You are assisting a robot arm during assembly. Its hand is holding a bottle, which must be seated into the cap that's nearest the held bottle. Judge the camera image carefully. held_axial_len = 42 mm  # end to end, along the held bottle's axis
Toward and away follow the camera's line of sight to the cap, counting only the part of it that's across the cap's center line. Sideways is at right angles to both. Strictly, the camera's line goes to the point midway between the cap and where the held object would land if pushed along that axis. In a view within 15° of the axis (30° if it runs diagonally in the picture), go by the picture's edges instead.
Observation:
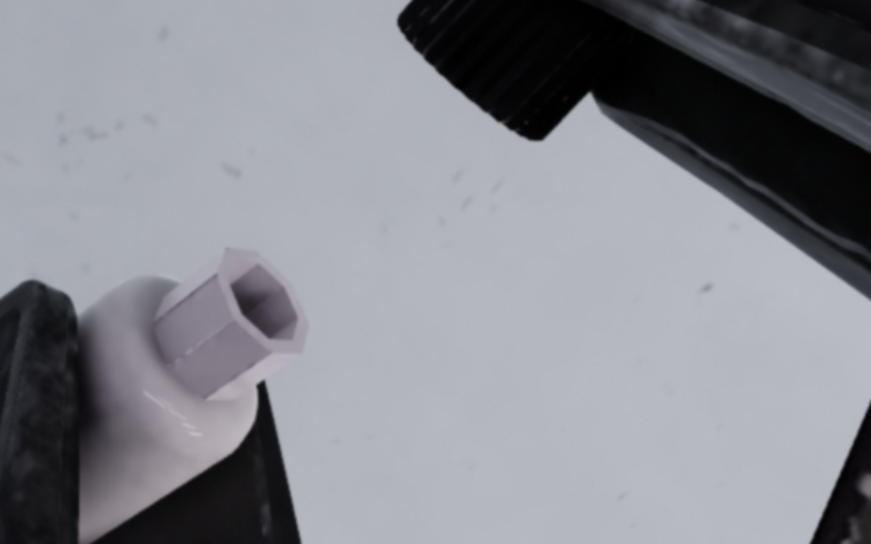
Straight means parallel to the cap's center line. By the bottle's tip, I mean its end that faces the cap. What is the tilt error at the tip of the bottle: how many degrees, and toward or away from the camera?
10° toward the camera
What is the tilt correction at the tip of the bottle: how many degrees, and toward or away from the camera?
10° away from the camera
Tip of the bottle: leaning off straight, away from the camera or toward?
Toward
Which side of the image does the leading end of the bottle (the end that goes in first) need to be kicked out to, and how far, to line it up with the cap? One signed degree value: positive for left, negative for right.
8°
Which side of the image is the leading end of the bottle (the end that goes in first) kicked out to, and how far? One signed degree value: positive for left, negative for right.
-8°
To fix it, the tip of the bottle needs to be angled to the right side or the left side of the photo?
It needs to be angled to the left side.
